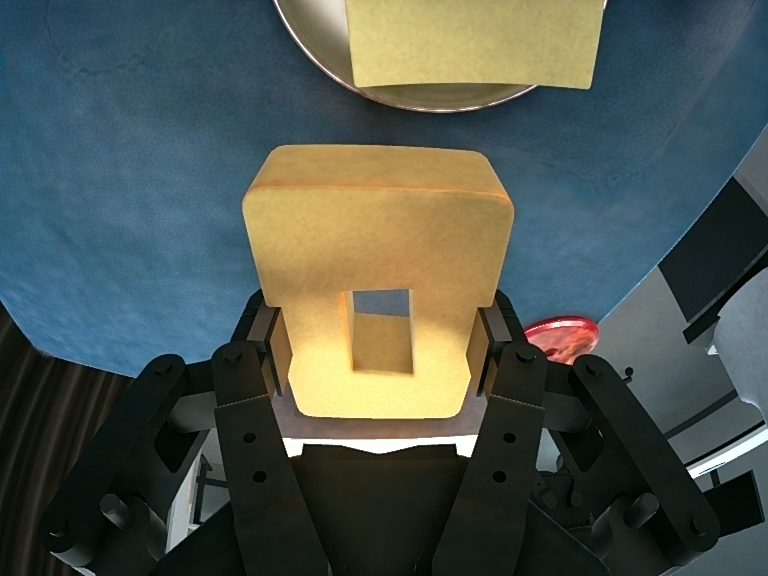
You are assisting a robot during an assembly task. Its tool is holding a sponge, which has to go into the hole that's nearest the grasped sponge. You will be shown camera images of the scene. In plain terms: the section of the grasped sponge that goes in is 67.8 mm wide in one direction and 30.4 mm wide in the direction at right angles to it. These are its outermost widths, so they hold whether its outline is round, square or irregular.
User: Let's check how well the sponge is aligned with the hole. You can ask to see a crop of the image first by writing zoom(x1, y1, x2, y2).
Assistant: zoom(220, 110, 630, 520)
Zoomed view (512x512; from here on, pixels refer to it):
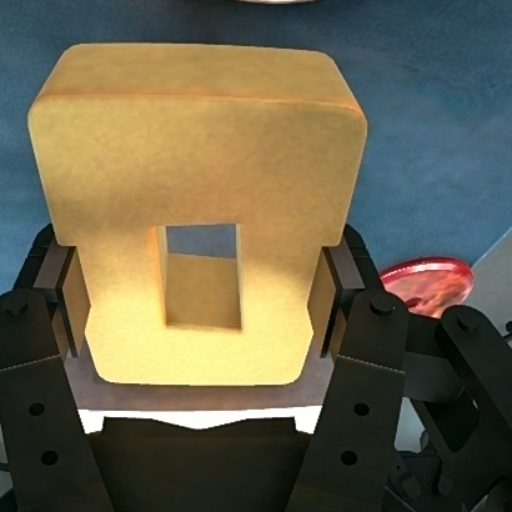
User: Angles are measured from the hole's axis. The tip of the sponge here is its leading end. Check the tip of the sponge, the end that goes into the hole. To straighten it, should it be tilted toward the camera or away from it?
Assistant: Away from it
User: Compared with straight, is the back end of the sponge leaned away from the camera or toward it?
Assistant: Away from the camera
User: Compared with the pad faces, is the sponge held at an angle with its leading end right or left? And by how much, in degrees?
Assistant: 2° left
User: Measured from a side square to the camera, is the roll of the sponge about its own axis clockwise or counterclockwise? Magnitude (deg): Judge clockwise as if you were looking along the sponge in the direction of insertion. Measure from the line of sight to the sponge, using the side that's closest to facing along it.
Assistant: 2° counterclockwise
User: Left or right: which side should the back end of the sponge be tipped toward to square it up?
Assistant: Left
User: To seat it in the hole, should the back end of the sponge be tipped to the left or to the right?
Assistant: left
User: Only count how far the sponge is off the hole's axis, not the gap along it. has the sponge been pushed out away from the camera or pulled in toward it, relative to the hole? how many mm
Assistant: pulled in toward the camera, 5 mm
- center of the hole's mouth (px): (190, 342)
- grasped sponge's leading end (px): (197, 349)
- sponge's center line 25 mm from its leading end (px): (199, 305)
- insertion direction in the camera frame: [0.04, 0.64, 0.76]
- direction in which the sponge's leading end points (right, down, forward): [-0.04, 0.74, 0.67]
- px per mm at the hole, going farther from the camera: 2.4
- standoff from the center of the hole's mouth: 5 mm
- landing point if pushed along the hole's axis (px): (197, 355)
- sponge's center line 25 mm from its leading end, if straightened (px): (193, 315)
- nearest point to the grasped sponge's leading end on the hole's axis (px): (190, 336)
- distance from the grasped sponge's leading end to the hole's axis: 6 mm
